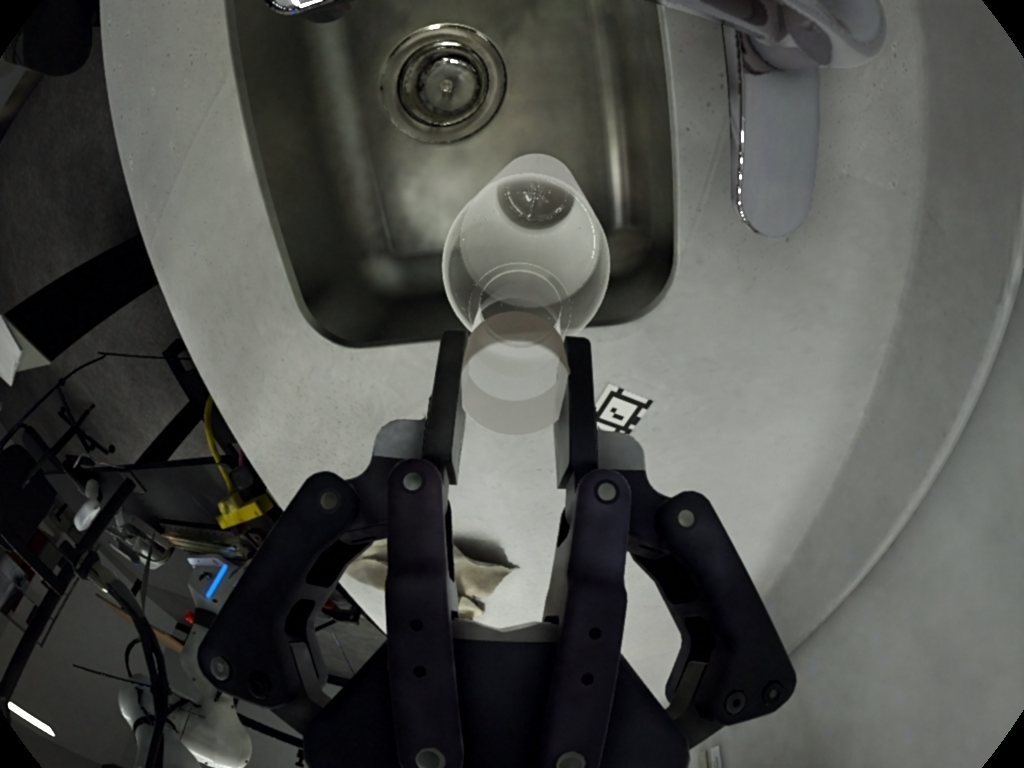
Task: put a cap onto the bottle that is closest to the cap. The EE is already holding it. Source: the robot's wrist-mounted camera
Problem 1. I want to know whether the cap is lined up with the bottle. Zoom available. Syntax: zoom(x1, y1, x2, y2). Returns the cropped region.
zoom(390, 200, 610, 420)
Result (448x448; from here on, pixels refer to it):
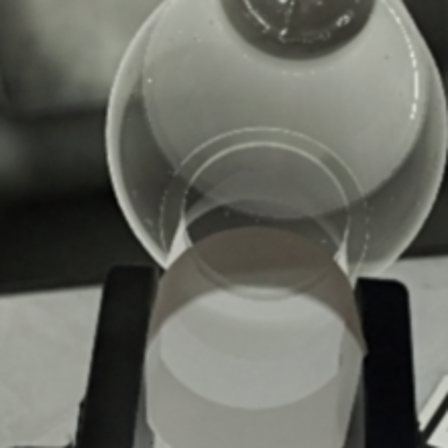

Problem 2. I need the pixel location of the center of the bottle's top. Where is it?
[263, 231]

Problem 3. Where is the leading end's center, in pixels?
[254, 322]

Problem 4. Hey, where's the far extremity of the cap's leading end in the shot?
[242, 408]

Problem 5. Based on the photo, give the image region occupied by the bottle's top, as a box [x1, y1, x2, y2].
[159, 131, 369, 321]

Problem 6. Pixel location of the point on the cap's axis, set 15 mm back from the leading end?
[254, 379]

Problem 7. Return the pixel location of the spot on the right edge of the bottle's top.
[367, 246]

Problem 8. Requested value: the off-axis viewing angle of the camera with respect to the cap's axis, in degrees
28.8°

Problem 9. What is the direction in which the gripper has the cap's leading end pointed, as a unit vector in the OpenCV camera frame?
[0.00, -0.53, 0.85]

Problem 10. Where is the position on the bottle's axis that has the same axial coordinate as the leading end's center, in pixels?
[255, 287]

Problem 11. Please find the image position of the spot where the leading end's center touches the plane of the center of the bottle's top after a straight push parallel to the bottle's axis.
[262, 264]

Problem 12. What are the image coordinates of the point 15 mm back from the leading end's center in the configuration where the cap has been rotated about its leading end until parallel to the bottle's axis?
[246, 383]

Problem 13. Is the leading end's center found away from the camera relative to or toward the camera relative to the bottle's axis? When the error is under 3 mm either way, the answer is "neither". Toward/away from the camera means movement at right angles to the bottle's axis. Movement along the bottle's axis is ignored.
Away

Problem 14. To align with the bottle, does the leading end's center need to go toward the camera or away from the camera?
Toward

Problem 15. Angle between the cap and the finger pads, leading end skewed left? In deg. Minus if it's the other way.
0.5

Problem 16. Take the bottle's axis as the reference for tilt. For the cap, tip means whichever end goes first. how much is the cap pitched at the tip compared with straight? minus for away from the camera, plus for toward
-2.7°

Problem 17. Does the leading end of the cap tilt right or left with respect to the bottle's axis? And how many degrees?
Left, 3.9°
